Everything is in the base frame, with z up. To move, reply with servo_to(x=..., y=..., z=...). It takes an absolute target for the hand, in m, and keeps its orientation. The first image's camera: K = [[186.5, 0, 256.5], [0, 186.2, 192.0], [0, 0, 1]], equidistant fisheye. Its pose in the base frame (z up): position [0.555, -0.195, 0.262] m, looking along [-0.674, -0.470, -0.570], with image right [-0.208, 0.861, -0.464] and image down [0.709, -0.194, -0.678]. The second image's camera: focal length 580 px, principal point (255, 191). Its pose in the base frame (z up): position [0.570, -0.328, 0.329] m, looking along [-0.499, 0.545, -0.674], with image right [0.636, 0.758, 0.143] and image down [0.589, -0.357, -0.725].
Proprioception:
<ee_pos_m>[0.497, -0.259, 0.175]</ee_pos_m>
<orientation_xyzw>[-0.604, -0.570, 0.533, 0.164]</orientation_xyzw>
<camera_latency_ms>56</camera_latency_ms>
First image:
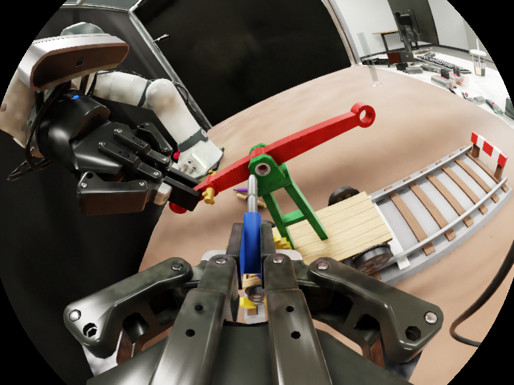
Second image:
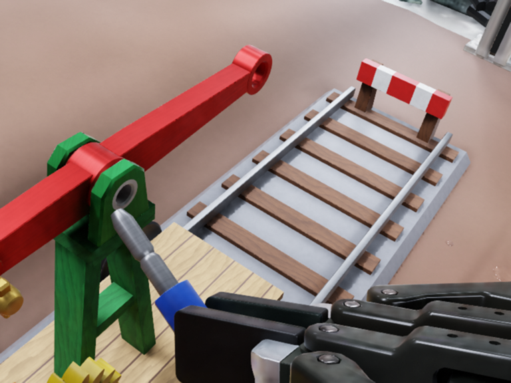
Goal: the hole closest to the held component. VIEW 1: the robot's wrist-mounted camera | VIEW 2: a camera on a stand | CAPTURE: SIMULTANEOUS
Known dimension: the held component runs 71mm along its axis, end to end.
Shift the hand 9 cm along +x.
servo_to(x=0.587, y=-0.259, z=0.175)
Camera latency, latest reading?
56 ms
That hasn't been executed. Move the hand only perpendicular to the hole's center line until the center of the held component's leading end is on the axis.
servo_to(x=0.495, y=-0.251, z=0.174)
